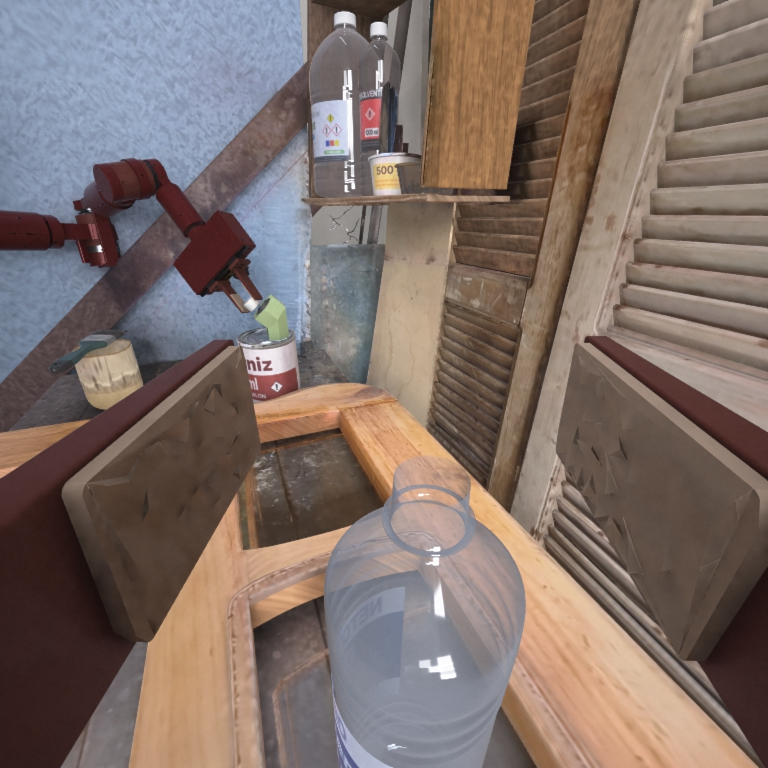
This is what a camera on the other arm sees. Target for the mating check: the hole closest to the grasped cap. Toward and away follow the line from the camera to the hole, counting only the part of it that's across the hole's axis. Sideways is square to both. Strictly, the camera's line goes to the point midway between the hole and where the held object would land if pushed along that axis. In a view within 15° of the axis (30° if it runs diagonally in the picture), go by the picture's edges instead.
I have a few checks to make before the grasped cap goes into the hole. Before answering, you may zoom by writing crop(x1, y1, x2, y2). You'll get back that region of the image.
crop(200, 230, 300, 330)
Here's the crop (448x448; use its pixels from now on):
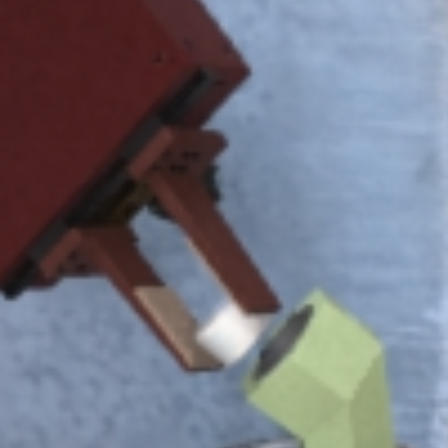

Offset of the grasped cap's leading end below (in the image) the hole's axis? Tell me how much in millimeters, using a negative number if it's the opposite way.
7.0
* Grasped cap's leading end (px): [251, 339]
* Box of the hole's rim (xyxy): [258, 311, 308, 374]
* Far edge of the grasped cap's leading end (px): [247, 337]
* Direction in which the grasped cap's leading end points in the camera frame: [0.67, 0.59, 0.45]
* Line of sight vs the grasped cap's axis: 84 deg
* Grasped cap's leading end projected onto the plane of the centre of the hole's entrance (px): [265, 350]
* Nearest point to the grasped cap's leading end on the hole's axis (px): [268, 331]
